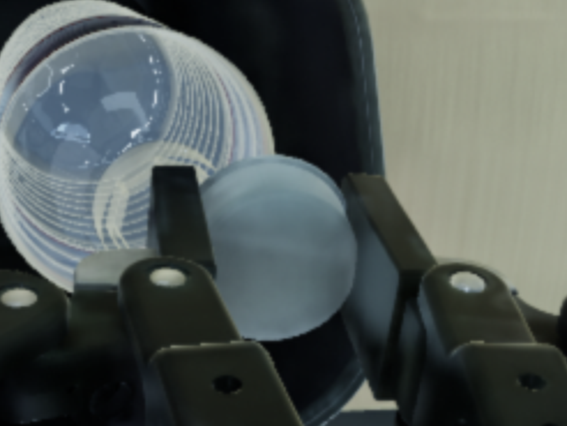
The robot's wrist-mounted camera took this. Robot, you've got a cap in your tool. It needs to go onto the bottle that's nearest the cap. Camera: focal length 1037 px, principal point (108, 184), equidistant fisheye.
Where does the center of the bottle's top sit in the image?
(172, 226)
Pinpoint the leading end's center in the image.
(265, 235)
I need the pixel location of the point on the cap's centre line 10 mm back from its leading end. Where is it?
(273, 263)
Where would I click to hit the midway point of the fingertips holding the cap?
(260, 222)
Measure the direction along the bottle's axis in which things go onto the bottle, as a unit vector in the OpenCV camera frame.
[-0.11, -0.23, 0.97]
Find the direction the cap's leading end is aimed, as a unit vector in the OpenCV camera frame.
[0.00, -0.39, 0.92]
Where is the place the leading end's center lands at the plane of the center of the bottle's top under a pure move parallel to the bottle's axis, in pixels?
(242, 211)
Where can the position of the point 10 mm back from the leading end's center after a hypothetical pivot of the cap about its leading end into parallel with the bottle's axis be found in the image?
(281, 253)
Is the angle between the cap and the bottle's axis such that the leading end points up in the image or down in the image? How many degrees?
10.0° up
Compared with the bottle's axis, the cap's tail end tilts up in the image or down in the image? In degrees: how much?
10.0° down
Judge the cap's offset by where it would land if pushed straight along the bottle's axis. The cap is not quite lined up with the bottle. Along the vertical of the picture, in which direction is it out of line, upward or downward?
Upward
